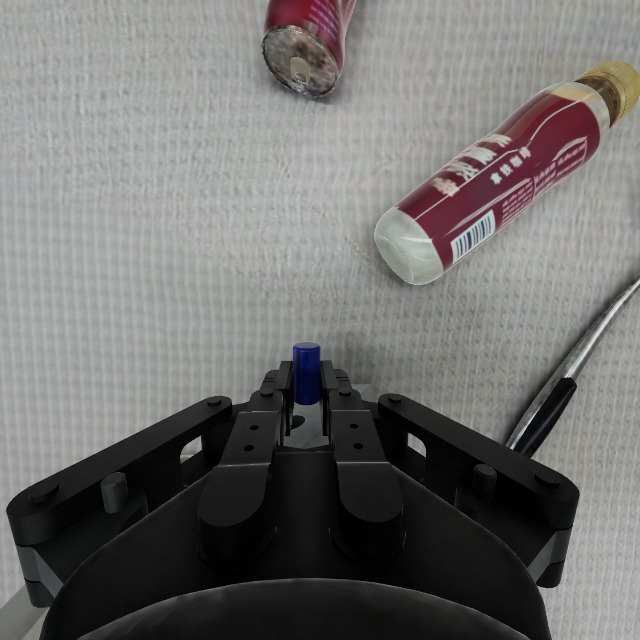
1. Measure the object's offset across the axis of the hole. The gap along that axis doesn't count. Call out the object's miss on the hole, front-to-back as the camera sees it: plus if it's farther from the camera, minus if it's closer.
-7.0 mm
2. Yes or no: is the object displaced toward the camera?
Yes
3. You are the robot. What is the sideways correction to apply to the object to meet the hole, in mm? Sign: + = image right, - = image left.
-12.4 mm
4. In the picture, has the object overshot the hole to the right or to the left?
It has overshot to the right.
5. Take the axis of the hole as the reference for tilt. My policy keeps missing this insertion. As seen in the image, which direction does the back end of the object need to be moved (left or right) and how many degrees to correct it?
Left, 10 degrees
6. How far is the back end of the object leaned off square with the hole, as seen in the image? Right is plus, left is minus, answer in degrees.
10°
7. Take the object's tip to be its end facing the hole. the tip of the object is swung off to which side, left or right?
left
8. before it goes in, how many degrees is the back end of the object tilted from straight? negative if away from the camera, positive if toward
+8°
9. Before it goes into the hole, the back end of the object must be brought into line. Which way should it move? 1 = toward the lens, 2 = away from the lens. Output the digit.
2
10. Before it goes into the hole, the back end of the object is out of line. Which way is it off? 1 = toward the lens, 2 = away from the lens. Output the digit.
1
